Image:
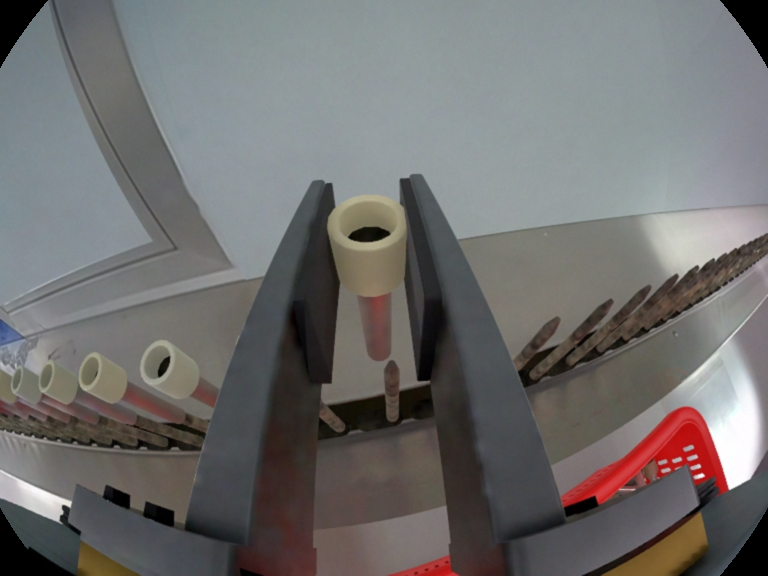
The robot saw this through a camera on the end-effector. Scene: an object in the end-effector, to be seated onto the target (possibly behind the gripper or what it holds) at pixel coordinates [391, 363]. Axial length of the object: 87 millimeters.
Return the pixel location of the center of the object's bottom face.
(379, 349)

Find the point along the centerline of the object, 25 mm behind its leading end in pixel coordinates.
(377, 327)

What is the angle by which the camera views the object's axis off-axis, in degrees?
22°

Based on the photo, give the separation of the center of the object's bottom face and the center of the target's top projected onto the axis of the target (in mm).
6.1 mm

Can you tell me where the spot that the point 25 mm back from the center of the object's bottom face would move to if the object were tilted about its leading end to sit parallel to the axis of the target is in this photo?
(376, 326)

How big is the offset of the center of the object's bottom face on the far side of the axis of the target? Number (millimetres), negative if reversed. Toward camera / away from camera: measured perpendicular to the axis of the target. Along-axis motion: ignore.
5.5

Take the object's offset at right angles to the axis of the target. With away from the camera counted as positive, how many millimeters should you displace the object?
-5.5 mm
